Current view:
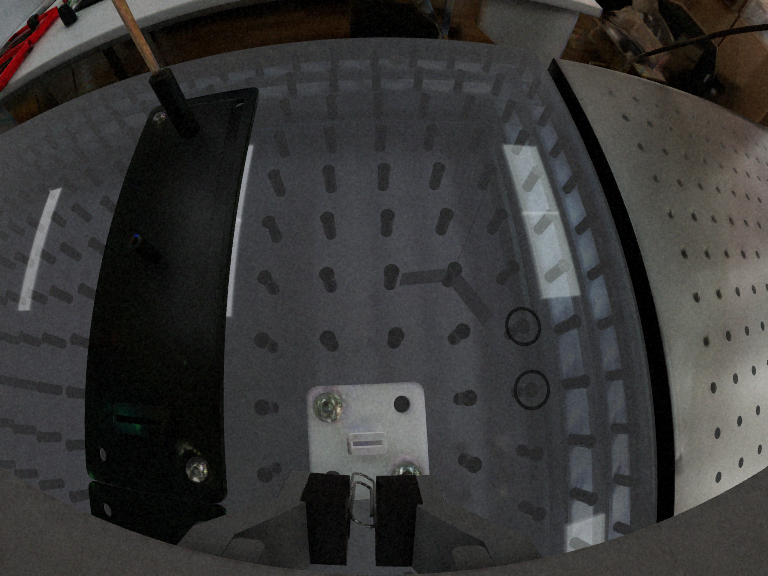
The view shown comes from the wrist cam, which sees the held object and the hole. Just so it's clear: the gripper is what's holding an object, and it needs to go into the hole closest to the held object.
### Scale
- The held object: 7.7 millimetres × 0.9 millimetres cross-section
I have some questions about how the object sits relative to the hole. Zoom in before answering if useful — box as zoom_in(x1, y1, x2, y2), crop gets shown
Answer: zoom_in(300, 410, 410, 520)
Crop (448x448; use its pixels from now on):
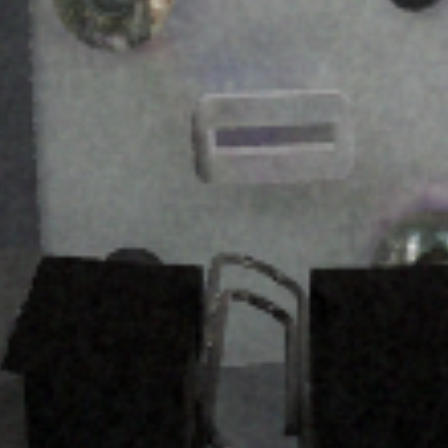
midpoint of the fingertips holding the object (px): [257, 350]
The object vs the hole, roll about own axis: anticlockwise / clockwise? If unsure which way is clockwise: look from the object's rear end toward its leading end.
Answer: clockwise
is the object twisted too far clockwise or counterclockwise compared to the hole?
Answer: clockwise
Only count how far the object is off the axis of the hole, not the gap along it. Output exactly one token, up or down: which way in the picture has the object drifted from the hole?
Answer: down
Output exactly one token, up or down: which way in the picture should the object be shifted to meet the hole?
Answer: up
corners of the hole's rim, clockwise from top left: [209, 128], [334, 122], [336, 151], [211, 156]
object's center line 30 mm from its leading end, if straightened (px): [249, 367]
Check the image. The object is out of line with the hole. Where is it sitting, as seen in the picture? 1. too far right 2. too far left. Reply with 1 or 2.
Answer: 2
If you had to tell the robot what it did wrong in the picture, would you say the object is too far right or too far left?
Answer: I'd say it's too far left.
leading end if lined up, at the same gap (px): [271, 148]
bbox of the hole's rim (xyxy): [209, 122, 336, 156]
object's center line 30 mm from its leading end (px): [248, 430]
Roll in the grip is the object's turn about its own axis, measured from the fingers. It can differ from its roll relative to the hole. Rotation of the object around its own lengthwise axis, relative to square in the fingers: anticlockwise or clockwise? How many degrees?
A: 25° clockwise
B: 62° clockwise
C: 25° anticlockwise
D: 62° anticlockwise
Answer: A
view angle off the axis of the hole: 6°
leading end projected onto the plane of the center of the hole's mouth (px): [263, 251]
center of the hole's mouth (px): [272, 140]
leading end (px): [261, 265]
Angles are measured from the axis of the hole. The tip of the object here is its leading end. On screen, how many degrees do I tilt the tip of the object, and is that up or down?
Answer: 7°, down
